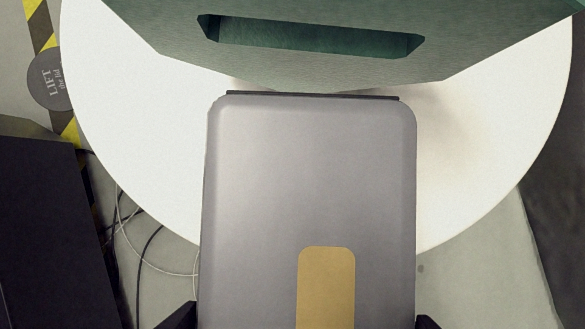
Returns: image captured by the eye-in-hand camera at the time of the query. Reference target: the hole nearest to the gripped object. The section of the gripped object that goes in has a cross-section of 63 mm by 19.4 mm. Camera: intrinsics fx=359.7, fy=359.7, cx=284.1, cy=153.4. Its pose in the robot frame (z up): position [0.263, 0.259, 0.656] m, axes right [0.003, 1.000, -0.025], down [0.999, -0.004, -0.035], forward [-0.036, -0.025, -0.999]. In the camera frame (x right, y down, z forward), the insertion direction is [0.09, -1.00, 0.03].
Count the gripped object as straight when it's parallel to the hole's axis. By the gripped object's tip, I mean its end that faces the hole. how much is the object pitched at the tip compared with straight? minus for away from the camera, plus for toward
-2°

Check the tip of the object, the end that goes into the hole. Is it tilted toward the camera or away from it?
Away from it

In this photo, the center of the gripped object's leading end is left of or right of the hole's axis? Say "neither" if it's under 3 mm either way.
neither

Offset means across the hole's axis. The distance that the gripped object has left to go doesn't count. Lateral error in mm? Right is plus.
2.3 mm

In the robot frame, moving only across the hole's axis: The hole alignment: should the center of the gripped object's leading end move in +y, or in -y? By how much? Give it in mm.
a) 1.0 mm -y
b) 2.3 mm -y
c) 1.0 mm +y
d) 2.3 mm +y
b

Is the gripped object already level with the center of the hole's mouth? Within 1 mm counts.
no

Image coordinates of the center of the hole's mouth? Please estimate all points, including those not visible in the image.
[309, 39]

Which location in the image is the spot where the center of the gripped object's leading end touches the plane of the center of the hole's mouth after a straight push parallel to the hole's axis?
[316, 40]

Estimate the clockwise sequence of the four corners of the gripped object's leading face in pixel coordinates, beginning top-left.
[222, 88], [403, 95], [388, 105], [230, 99]

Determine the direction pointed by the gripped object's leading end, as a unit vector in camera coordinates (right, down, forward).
[0.04, -1.00, 0.07]

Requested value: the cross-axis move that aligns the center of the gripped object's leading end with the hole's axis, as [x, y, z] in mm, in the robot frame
[-0.2, -2.3, 0.6]

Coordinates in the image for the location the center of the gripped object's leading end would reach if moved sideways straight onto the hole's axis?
[304, 96]

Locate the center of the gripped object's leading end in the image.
[311, 97]

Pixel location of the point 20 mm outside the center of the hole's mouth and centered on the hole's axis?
[303, 101]

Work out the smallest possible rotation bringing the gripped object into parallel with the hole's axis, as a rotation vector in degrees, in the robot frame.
[0, 2, -3]

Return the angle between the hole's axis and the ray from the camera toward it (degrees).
70 deg

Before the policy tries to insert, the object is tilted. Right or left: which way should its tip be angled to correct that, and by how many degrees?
Right, 3 degrees

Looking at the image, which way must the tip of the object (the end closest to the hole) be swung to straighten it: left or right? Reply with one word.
right

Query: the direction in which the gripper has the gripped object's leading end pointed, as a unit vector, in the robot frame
[-1.00, 0.04, -0.04]
